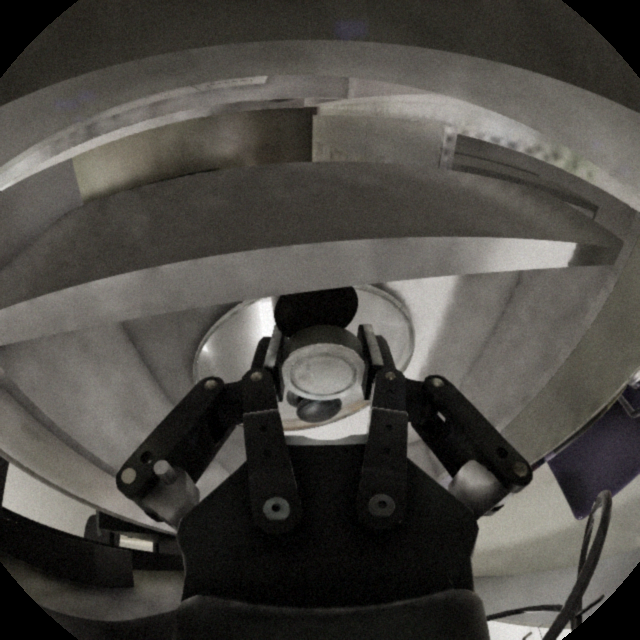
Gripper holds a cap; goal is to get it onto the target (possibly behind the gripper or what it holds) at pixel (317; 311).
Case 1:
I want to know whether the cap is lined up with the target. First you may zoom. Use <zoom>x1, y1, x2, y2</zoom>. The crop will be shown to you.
<zoom>200, 230, 410, 440</zoom>
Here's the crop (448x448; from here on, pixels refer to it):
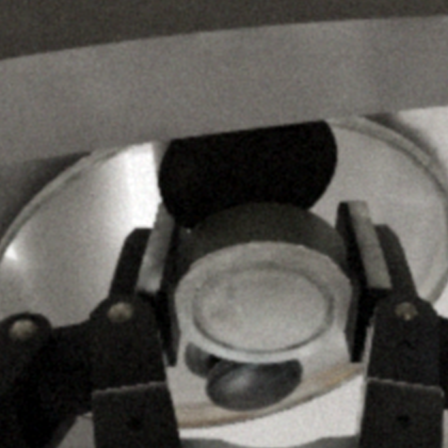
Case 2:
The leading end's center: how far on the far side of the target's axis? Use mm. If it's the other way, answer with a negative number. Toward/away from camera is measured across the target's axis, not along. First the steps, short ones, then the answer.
Leading end at x=262, y=268, target at x=250, y=174
Gap along the axis ≈ 8.5 mm
Pushed straight on, it lands at x=253, y=243
Its miss has a component of 66.1 px to the far side
Scale that way ≈ 3.06 px/mm
Offset = 66.1 / 3.06 = 21.6 mm
Final answer: 21.6
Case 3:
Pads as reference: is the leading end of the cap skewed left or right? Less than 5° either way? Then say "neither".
neither
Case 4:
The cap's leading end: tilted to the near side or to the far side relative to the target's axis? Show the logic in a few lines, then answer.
Leading end at x=262, y=268
10 mm back along its center line: x=263, y=301
If it were straight, that would be at x=273, y=302
The difference has a component of 2.7 px to the near side
At about 2.62 px/mm, that's 2.7 / 2.62 = 1.0 mm
Its rear end leans asin(1.0 / 10) = 6° that way, so its leading end points to the far side
Final answer: far side
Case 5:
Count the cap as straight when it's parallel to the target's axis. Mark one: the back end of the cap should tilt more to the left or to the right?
right
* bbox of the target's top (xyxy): [156, 94, 338, 239]
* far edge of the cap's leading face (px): x=279, y=320
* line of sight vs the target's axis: 42°
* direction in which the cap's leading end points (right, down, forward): [-0.02, -0.63, 0.78]
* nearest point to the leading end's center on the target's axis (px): x=259, y=200
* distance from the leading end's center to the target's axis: 22.1 mm
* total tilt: 13°
